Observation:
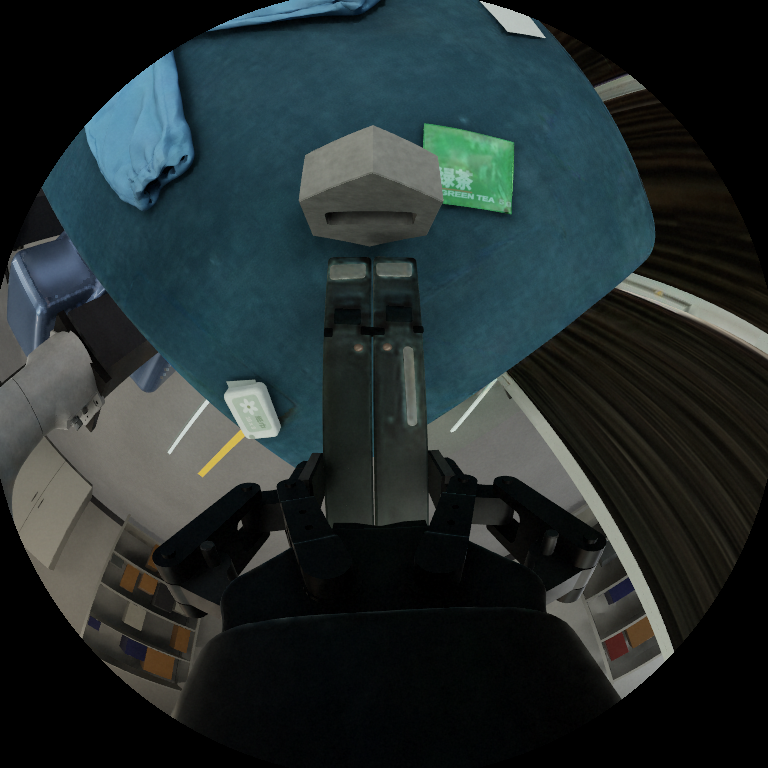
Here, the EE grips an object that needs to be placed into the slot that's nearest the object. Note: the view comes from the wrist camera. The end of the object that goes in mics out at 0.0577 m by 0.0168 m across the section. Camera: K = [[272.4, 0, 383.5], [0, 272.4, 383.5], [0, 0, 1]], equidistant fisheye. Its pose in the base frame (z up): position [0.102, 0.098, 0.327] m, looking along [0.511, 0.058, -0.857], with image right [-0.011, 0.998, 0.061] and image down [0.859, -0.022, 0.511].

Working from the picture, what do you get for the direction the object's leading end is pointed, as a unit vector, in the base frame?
[-0.76, 0.02, -0.64]
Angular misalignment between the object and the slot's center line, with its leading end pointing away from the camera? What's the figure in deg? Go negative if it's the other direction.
14
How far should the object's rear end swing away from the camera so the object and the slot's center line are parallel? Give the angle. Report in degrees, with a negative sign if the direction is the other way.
14
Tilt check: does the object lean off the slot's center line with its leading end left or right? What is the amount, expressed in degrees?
right, 1°
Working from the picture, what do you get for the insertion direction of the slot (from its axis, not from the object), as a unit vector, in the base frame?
[-0.90, 0.00, -0.44]
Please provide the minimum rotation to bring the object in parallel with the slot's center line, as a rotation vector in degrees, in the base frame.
[0, 14, 1]
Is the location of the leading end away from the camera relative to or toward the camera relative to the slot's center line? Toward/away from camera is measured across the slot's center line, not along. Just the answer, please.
away
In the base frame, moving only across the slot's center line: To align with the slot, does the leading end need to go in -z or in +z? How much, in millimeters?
+z, 11.8 mm
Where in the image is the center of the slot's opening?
(370, 217)
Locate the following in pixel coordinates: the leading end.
(372, 261)
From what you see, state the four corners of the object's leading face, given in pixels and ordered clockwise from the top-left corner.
(329, 256), (415, 256), (412, 268), (331, 268)
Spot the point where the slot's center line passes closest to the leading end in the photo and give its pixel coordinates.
(370, 254)
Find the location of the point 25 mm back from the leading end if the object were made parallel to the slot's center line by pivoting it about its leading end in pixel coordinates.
(372, 296)
